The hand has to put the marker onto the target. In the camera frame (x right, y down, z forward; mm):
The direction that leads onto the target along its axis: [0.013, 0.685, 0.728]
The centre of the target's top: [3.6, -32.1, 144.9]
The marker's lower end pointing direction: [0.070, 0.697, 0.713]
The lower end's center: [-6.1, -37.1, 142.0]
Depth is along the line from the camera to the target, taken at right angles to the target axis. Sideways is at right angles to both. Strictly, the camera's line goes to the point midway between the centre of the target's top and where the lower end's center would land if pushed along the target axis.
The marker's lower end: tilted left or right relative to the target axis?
Right
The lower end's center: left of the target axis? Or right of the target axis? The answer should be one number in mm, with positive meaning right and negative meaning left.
-9.6
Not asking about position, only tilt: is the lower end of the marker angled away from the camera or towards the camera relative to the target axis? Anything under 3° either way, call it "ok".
ok
